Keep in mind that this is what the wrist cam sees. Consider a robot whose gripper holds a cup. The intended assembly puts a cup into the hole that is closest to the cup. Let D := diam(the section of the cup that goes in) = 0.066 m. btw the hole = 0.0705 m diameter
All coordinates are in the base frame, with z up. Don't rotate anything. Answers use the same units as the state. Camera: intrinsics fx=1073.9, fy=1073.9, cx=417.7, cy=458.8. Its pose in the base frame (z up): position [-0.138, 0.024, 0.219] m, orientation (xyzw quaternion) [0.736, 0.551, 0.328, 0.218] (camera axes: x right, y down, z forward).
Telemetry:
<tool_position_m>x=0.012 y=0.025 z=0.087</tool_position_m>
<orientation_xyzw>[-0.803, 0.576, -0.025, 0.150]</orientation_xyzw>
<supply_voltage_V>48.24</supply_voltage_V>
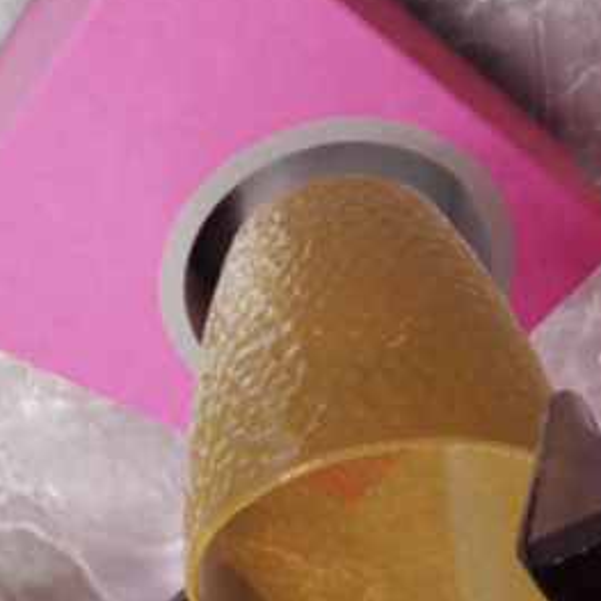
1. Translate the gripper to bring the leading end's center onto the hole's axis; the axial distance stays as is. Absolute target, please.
x=0.020 y=0.024 z=0.087
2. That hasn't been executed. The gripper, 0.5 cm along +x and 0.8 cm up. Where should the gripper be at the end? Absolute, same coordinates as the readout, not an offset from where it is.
x=0.017 y=0.025 z=0.095
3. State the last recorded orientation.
[-0.803, 0.576, -0.025, 0.150]
